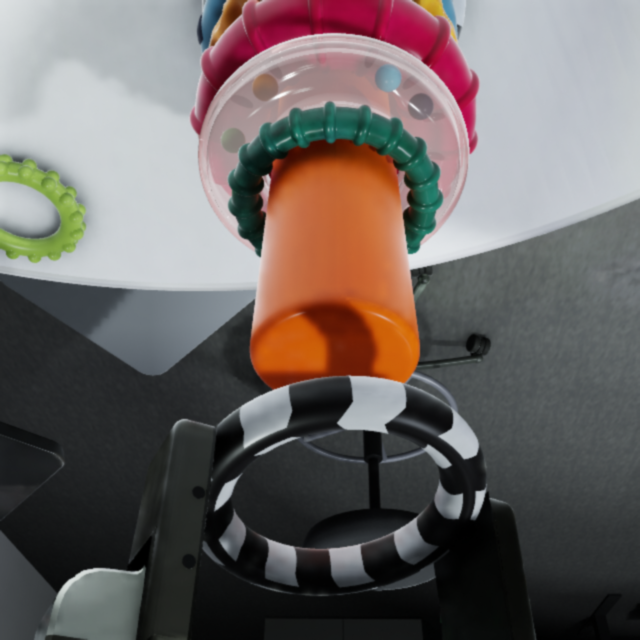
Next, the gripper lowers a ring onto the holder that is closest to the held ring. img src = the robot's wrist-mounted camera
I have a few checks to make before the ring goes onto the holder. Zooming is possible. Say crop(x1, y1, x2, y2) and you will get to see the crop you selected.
crop(120, 250, 490, 620)
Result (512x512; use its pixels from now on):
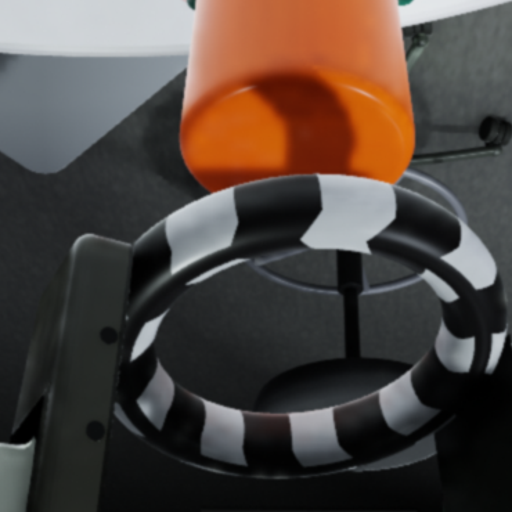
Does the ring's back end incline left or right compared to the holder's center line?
Right
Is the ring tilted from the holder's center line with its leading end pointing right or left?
Left
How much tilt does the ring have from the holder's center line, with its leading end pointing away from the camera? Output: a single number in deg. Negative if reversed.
11.7
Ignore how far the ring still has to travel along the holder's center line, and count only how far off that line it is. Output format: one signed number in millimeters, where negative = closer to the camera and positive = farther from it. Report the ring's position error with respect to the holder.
-0.7
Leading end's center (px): (295, 311)
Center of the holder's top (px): (296, 158)
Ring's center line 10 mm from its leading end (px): (303, 366)
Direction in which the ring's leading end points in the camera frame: [-0.09, -0.60, 0.80]
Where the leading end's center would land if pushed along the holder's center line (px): (295, 156)
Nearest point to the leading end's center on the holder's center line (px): (297, 314)
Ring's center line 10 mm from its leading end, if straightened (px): (295, 374)
